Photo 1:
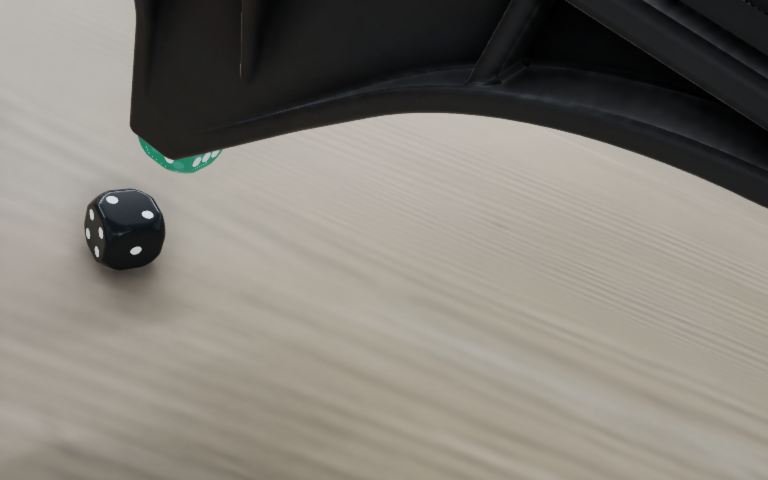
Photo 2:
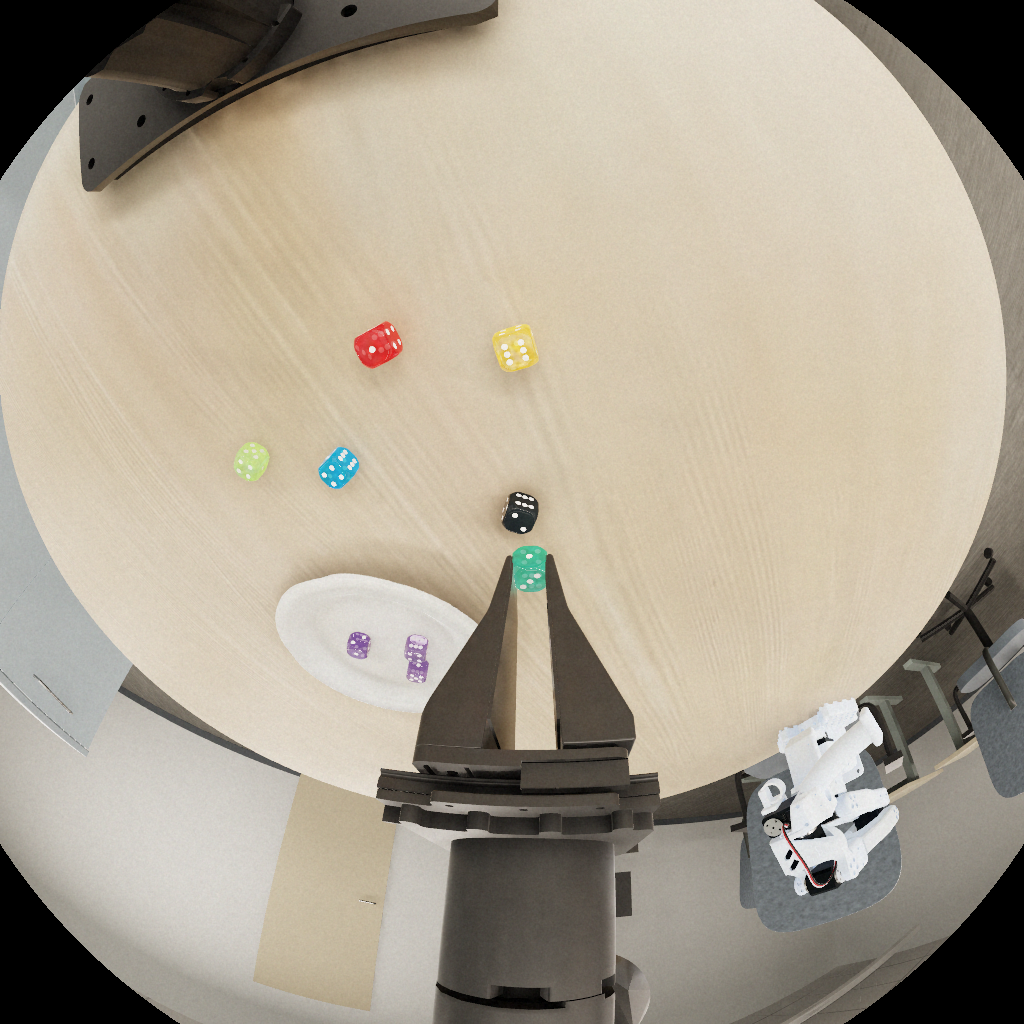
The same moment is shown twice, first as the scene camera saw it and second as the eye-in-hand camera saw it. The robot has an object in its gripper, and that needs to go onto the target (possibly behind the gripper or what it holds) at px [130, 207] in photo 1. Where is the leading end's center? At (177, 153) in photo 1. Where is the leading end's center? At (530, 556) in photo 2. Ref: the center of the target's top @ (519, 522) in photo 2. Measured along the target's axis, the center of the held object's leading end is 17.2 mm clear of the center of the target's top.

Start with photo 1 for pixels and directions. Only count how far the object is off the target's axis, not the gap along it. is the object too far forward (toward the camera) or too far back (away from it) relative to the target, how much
too far back, 1.2 mm
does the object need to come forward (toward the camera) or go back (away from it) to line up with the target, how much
forward, 1.2 mm
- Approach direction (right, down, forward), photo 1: [-0.38, 0.71, 0.60]
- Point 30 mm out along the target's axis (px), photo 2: (516, 570)
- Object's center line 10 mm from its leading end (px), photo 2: (530, 574)
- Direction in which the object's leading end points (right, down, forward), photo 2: [0.06, -0.60, 0.79]
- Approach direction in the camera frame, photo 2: [0.04, -0.59, 0.80]
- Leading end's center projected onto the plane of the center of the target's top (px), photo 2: (531, 530)
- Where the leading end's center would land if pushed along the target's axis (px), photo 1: (161, 211)
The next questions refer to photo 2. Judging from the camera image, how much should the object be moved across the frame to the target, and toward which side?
5.4 mm toward the left
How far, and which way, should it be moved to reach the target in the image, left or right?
5.4 mm left
